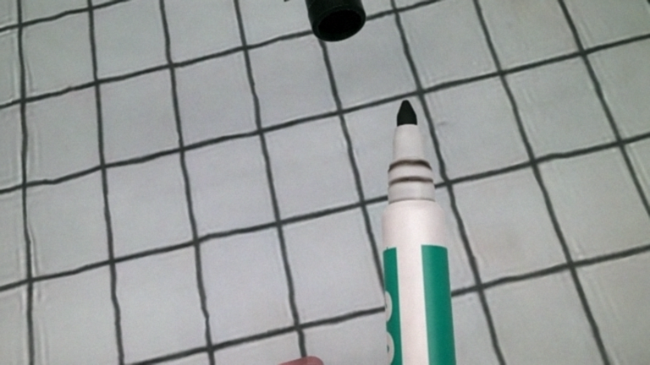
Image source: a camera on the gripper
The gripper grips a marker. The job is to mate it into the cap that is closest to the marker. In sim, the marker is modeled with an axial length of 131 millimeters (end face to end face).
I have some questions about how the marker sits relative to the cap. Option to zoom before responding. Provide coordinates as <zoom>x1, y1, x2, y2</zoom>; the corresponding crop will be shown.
<zoom>270, 0, 540, 270</zoom>
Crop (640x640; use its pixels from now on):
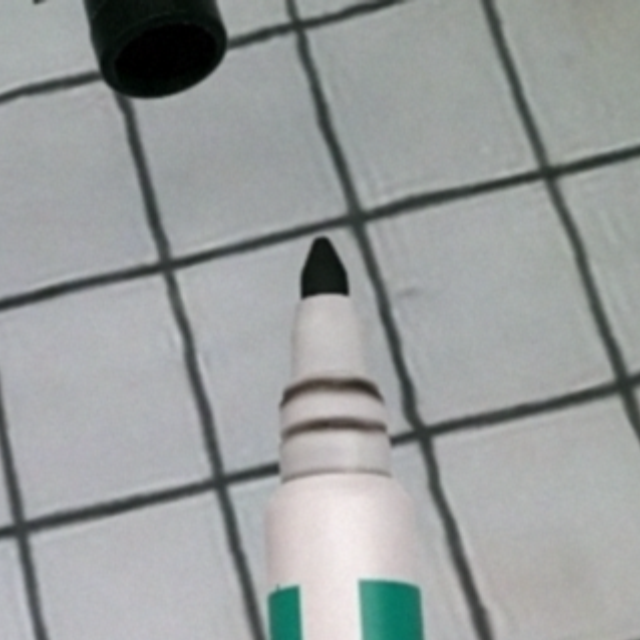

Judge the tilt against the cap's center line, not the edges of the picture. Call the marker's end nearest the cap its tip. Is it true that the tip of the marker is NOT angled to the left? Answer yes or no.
yes

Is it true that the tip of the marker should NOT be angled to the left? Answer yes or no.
no

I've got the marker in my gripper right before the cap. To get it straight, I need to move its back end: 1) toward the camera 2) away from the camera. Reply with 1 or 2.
1

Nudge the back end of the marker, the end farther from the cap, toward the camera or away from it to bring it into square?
Toward the camera
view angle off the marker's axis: 67.3°
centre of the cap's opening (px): (165, 59)
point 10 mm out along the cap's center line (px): (186, 124)
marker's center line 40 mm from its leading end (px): (343, 586)
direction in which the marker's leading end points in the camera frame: [-0.03, -0.96, 0.28]
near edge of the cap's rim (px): (153, 28)

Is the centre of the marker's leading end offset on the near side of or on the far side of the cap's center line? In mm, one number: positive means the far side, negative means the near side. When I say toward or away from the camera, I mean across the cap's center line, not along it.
-0.6
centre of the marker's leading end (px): (321, 238)
